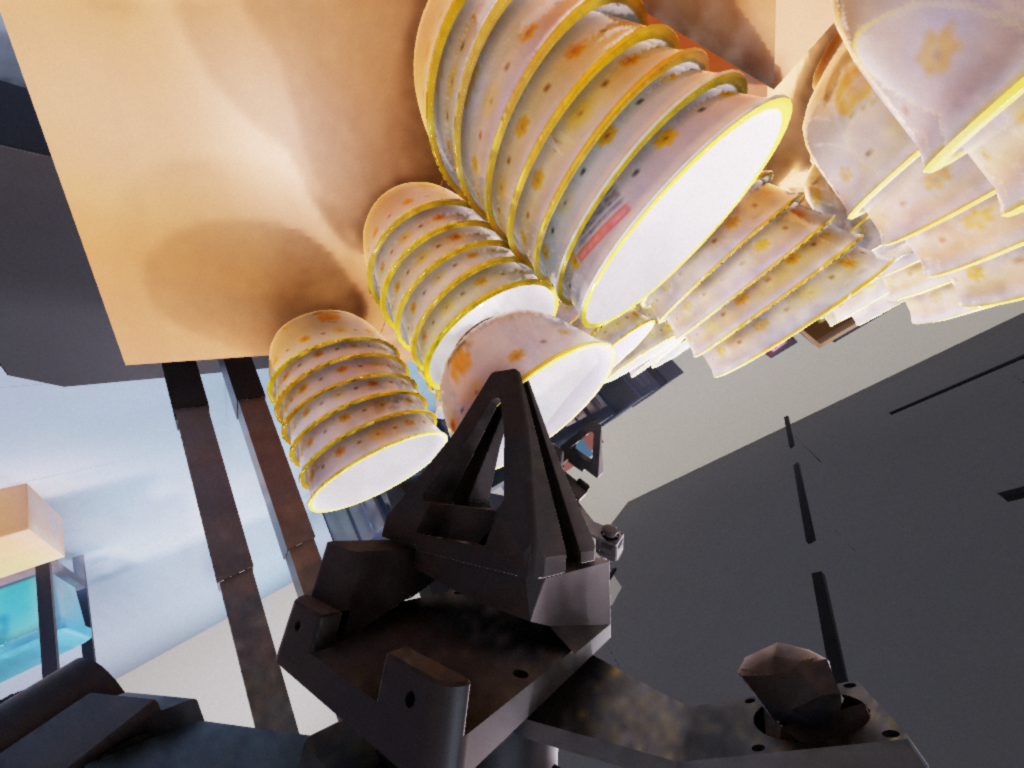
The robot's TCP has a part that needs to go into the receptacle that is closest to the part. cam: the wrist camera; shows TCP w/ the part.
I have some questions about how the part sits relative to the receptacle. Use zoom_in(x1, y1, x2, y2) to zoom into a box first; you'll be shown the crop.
zoom_in(310, 210, 610, 510)
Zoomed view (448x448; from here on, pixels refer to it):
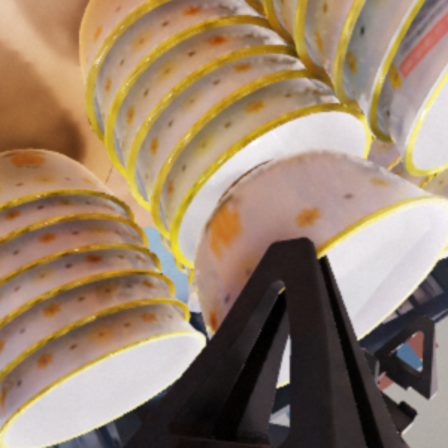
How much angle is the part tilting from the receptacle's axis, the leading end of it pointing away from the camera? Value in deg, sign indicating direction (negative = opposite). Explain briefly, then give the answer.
If it were straight, the part would be seen about 64° from end-on
It's seen about 56° from end-on
Its rear end leans 64 - 56 = 8° nearer to the camera, so its leading end points further from the camera
So: +8
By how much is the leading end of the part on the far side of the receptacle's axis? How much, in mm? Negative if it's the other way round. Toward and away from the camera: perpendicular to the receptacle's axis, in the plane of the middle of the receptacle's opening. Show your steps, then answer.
Leading end at [264, 206], receptacle at [278, 198]
Gap along the axis ≈ 6.4 mm
Pushed straight in, it lands at [258, 196]
Its miss has a component of 13.3 px nearer to the camera
Scale that way ≈ 0.89 px/mm
Offset = 13.3 / 0.89 = 14.9 mm
So: -14.9
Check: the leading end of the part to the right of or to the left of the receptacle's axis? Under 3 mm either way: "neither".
Left
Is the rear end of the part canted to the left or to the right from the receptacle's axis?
Right
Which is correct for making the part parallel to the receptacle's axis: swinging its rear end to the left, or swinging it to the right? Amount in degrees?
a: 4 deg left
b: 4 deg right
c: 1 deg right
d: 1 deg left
a
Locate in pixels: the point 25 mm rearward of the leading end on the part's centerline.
[293, 242]
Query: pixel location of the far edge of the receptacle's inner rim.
[299, 230]
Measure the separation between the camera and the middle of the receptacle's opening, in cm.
23.5 cm
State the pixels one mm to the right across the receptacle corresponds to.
1.9
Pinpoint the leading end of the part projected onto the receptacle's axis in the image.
[285, 207]
